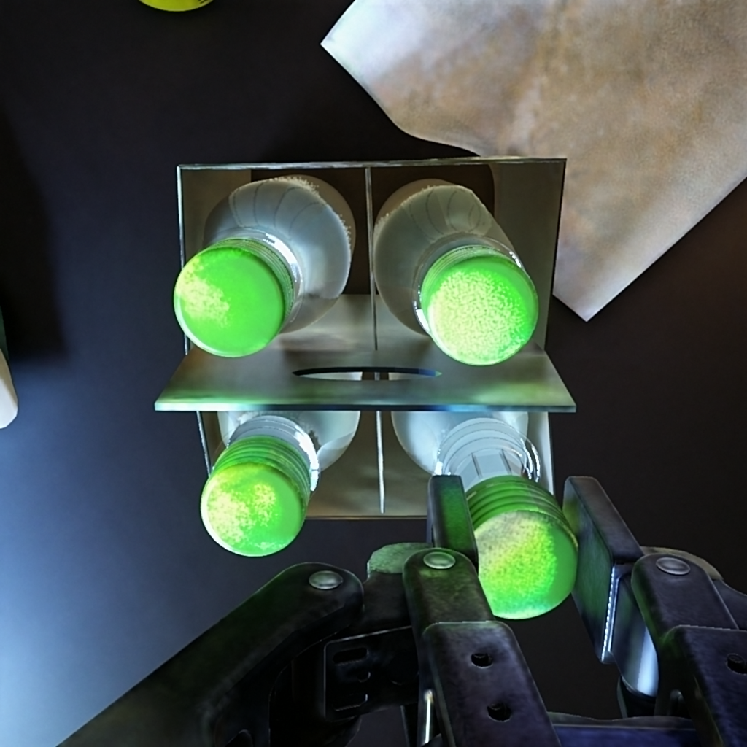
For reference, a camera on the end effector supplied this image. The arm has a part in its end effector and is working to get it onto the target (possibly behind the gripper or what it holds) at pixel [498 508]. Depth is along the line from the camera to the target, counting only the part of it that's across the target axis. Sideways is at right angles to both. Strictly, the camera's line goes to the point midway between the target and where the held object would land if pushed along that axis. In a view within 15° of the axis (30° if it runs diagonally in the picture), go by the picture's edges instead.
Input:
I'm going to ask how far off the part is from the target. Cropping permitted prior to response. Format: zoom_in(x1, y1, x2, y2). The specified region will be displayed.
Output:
zoom_in(440, 430, 620, 610)
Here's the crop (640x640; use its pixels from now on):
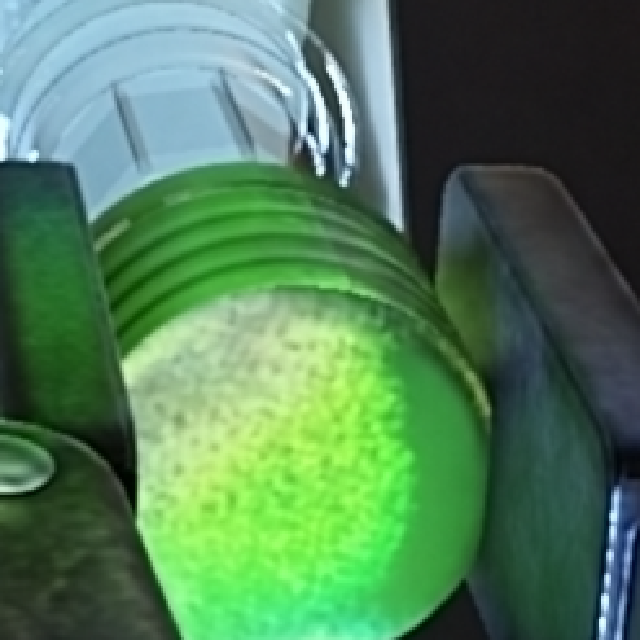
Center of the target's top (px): [209, 279]
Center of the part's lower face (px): [232, 345]
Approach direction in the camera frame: [0.00, -0.28, 0.96]
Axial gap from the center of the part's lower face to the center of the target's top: 1.3 cm
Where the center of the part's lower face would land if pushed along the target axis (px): [200, 254]
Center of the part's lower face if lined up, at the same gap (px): [242, 372]
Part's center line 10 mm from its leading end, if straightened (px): [261, 424]

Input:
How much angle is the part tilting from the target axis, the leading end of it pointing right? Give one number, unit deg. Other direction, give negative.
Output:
-0.6

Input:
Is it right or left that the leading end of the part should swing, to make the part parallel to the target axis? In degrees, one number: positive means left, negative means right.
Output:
-0.6

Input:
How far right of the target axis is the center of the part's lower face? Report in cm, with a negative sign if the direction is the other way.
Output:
0.0

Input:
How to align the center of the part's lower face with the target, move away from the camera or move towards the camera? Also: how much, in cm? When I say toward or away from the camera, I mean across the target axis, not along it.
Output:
0.2 cm away

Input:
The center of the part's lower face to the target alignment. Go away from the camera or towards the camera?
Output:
Away
